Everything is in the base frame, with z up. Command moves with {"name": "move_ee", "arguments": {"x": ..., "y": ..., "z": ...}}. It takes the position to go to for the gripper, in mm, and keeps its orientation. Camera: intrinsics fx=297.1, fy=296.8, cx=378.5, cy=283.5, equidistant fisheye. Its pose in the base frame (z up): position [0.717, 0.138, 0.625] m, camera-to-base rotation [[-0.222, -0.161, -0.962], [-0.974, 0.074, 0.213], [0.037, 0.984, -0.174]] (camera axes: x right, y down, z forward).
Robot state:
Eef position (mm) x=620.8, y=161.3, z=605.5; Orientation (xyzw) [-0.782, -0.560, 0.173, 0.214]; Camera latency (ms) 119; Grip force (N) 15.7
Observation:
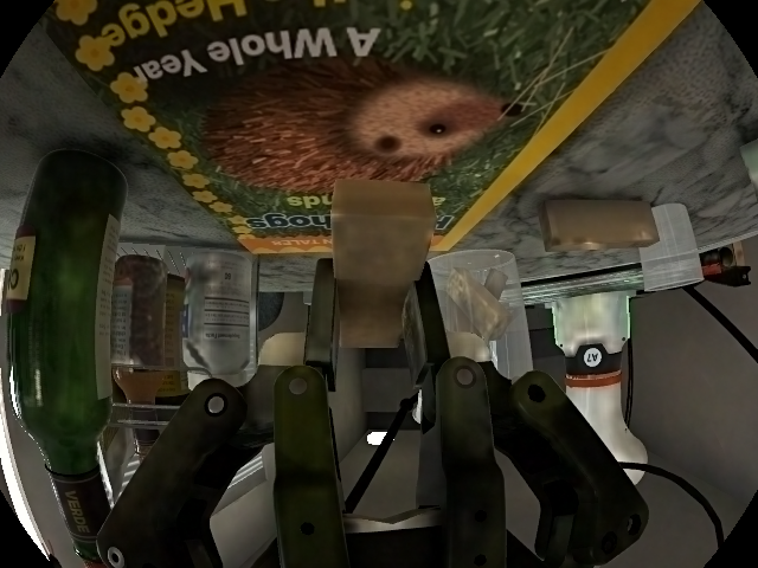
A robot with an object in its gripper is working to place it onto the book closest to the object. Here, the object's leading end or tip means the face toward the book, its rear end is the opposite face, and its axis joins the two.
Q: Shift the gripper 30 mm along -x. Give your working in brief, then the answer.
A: Now at x=620.8, y=161.3, z=605.5
Move by x=-30.0, y=0.0, z=0.0
x: 620.8 - 30.0 = 590.8
y: 161.3 + 0.0 = 161.3
z: 605.5 + 0.0 = 605.5
Answer: {"name": "move_ee", "arguments": {"x": 590.8, "y": 161.3, "z": 605.5}}
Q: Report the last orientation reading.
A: [-0.782, -0.560, 0.173, 0.214]
